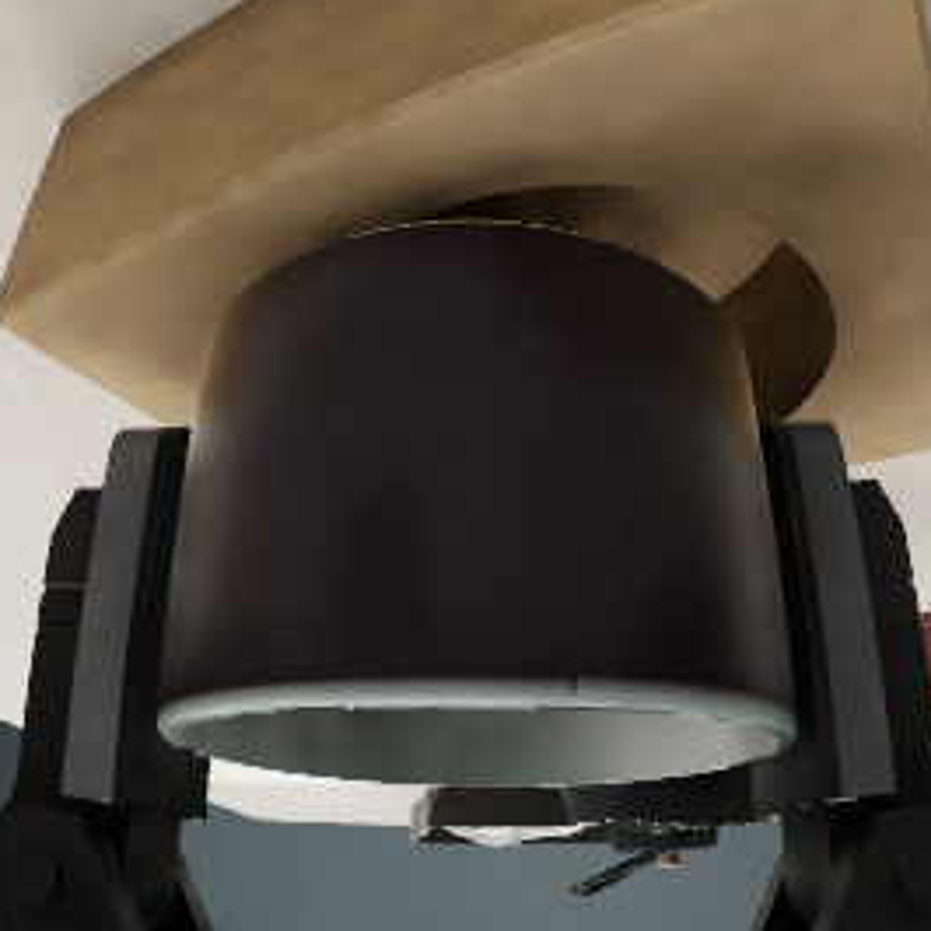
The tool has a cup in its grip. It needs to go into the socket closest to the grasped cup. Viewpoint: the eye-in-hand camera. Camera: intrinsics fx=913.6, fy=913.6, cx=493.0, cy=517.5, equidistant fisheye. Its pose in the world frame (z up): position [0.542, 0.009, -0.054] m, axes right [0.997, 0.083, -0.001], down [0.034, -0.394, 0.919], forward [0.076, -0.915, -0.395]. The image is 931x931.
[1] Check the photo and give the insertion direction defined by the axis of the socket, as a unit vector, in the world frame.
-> [0.00, 0.00, -1.00]

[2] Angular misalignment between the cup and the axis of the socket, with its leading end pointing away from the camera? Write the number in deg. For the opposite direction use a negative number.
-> -2

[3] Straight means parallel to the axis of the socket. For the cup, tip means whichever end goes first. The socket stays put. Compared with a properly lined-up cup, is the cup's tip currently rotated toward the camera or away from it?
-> The tip is rotated 2° toward the camera.

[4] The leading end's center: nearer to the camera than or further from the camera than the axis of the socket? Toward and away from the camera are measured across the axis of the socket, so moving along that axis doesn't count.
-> nearer

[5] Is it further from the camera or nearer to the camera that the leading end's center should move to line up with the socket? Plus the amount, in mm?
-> further, 3.2 mm

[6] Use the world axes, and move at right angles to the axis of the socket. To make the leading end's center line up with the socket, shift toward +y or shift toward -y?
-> -y

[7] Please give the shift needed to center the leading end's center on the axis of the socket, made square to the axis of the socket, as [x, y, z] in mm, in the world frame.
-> [11.3, -1.9, 0.0]

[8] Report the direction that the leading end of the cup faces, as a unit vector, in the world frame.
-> [0.00, 0.03, -1.00]

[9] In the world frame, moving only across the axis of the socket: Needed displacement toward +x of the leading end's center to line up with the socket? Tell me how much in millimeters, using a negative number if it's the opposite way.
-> 11.3

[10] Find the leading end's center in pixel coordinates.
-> [475, 377]

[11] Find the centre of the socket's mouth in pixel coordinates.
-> [574, 369]

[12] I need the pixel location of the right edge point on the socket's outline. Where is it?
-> [828, 370]

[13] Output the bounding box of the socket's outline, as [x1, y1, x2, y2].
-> [309, 187, 835, 482]

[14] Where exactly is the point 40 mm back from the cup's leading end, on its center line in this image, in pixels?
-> [471, 755]

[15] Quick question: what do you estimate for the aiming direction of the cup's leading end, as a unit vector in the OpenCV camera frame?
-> [0.00, -0.93, 0.37]

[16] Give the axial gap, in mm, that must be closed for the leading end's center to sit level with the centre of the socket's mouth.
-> 2.9 mm

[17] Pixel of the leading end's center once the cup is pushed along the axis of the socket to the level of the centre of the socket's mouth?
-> [475, 355]

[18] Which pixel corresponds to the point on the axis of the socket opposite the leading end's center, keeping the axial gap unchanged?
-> [575, 391]
